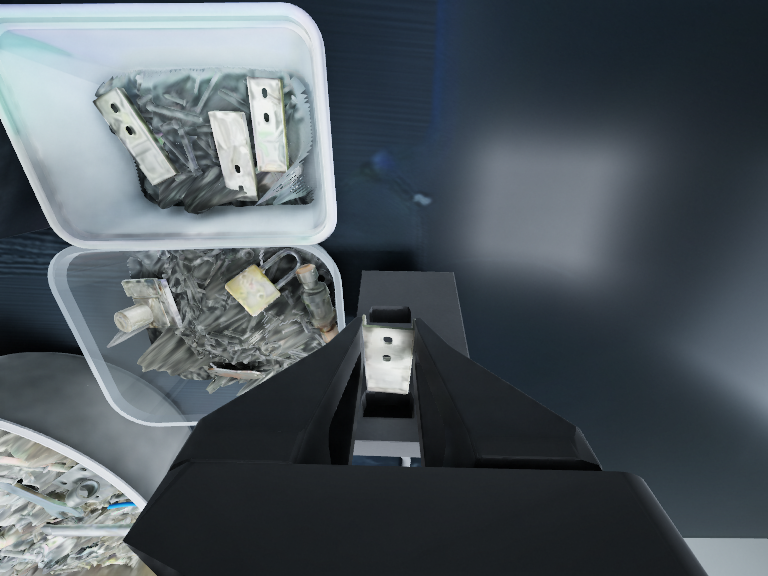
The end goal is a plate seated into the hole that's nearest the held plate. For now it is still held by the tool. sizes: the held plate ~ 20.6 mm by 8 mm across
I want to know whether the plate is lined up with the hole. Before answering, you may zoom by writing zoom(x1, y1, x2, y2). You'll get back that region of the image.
zoom(320, 300, 490, 470)
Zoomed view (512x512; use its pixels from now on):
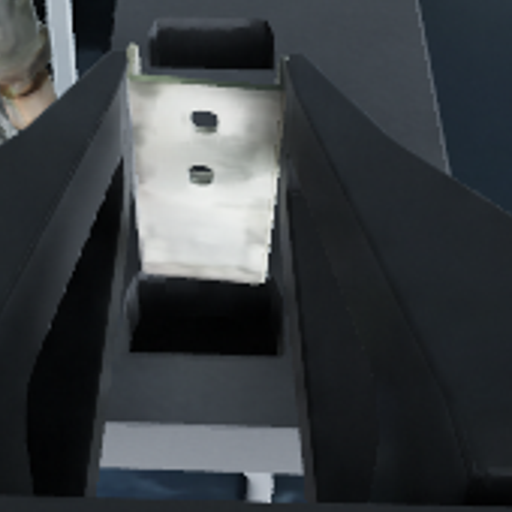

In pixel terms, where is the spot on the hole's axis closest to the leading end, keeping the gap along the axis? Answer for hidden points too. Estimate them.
(203, 304)

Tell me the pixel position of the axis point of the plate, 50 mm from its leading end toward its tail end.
(206, 83)

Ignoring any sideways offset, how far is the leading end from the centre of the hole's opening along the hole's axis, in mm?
2.8 mm

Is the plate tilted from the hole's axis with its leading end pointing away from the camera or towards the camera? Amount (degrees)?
Away, 1.5°

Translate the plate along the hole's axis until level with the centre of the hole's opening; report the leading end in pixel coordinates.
(204, 265)

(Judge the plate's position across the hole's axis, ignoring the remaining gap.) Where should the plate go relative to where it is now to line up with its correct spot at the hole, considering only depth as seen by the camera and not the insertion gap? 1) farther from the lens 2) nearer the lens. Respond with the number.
2

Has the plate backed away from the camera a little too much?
Yes

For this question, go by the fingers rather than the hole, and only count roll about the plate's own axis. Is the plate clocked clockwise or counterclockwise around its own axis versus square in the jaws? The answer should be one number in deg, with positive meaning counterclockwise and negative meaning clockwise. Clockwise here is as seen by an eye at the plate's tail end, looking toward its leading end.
-4.4

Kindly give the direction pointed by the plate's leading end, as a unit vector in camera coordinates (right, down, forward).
[0.00, 0.68, 0.73]

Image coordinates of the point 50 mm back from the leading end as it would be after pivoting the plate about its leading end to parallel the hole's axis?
(205, 75)

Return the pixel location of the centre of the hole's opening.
(203, 312)

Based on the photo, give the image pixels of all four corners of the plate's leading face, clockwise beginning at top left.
(147, 230), (266, 241), (264, 285), (141, 273)

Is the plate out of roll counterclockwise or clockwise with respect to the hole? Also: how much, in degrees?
Clockwise, 3.7°

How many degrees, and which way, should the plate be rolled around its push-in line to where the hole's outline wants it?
3.7° counterclockwise.
